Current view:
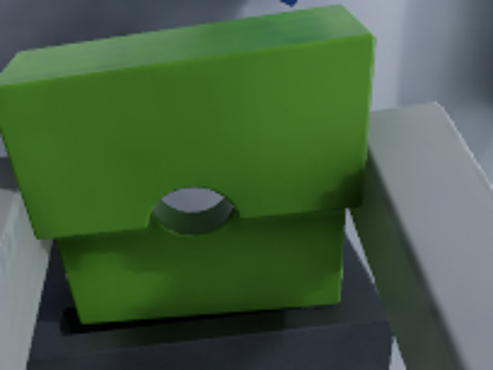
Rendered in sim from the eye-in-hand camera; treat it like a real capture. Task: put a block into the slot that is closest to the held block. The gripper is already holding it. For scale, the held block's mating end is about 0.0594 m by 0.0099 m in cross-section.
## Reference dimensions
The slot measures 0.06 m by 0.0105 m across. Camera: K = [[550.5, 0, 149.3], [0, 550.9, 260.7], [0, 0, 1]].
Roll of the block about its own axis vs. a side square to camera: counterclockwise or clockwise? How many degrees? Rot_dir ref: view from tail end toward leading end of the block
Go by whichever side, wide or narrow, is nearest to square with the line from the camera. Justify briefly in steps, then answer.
Across its leading end, its midline runs from (83, 310) to (336, 290)
Square to the camera, that would run from (82, 314) to (334, 285)
So it's rolled about 3° clockwise
Answer: 3° clockwise
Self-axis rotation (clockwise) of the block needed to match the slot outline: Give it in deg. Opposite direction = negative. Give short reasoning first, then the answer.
Across its leading end, its midline runs from (83, 310) to (336, 290)
Matched to the slot, that would run from (82, 315) to (334, 285)
So it's rolled about 3° clockwise
Answer: -3
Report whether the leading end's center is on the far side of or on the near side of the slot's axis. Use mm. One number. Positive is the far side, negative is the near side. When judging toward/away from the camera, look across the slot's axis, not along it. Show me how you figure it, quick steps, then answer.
Leading end at (206, 300), slot at (183, 307)
Gap along the axis ≈ 1.4 mm
Pushed straight in, it lands at (206, 305)
Its miss has a component of 0.8 px to the near side
Scale that way ≈ 2.65 px/mm
Offset = 0.8 / 2.65 = 0.3 mm
Answer: -0.3
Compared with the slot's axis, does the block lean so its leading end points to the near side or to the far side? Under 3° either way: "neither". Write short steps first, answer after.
If it were straight, the block would be seen about 52° from end-on
It's seen about 50° from end-on
Its tail end leans 52 - 50 = 2° to the near side, so its leading end points to the far side
Answer: neither
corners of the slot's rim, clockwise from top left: (63, 308), (306, 279), (316, 306), (57, 336)
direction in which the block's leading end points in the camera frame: [0.15, 0.80, 0.58]
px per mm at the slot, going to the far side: 2.6
